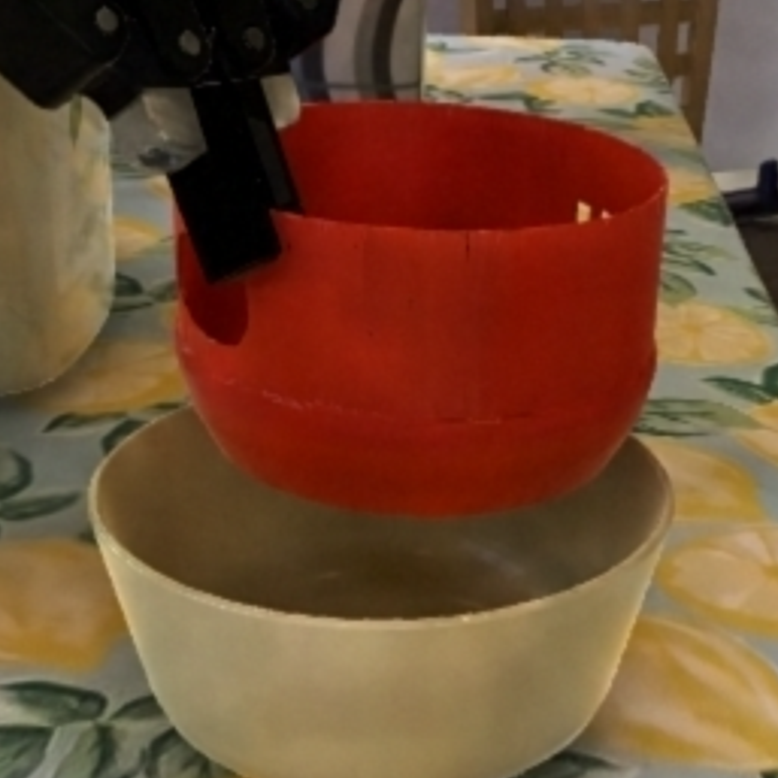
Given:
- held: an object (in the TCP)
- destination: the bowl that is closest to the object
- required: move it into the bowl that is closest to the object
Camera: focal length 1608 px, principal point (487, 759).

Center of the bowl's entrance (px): (384, 480)
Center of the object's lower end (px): (416, 428)
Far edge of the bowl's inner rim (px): (387, 375)
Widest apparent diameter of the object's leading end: 402 px
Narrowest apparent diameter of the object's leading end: 164 px
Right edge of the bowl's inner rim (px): (663, 483)
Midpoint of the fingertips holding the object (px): (260, 267)
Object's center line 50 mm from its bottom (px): (420, 239)
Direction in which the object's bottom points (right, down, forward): [-0.05, 0.82, 0.57]
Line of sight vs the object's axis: 67 degrees
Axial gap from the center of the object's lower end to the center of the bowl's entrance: 2.0 mm
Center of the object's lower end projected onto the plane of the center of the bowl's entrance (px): (416, 435)
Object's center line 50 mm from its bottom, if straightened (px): (417, 238)
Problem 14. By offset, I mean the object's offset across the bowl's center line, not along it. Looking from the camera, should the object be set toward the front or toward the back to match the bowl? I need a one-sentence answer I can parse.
It should be set toward the front.
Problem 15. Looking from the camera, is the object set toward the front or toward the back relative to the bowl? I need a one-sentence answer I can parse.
It is set toward the back.
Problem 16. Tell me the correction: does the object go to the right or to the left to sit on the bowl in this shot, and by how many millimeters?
To the left, 8.0 millimeters
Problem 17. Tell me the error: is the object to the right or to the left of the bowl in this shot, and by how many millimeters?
To the right, 8.0 millimeters
